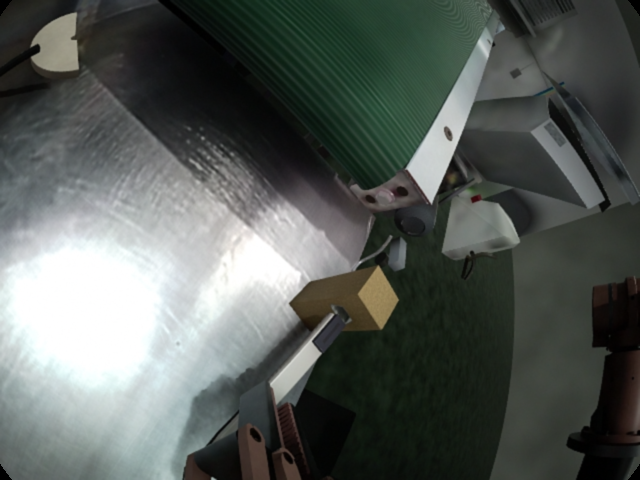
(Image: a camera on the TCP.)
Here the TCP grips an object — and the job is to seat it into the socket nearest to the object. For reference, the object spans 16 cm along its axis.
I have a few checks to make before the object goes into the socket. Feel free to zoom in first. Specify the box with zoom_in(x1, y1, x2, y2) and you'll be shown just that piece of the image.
zoom_in(270, 300, 380, 410)
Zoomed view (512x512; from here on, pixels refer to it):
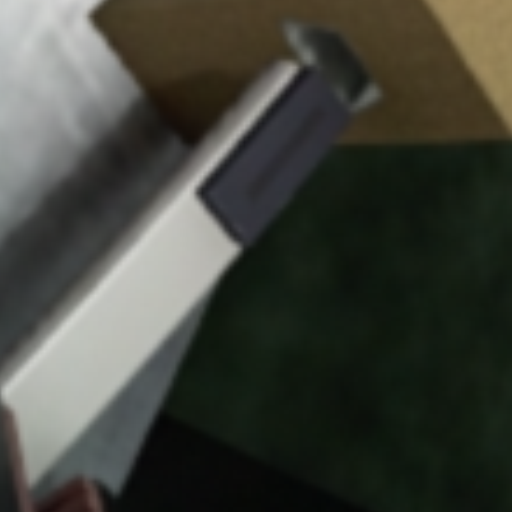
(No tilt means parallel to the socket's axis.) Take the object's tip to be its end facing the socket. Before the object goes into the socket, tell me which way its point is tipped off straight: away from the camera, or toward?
Toward
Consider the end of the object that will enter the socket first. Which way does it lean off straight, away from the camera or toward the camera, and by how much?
Toward the camera, 4°
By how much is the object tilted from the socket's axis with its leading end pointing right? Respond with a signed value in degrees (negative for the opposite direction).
2
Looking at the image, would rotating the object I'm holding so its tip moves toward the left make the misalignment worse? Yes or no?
No
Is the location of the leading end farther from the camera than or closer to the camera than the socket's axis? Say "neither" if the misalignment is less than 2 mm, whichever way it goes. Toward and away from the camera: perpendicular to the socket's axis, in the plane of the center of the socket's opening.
neither
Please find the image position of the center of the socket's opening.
(333, 66)
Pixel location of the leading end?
(317, 90)
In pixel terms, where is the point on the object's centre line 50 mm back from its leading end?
(113, 327)
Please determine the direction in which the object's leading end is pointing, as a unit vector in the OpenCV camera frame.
[0.60, -0.53, 0.61]
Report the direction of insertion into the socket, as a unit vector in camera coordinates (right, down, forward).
[0.56, -0.51, 0.66]
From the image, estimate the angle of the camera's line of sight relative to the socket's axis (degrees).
57 deg
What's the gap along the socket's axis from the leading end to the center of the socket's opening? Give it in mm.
5 mm
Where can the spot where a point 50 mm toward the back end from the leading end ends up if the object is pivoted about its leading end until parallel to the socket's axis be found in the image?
(125, 329)
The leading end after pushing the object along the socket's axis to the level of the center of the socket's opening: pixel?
(334, 67)
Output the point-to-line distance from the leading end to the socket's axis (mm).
0 mm
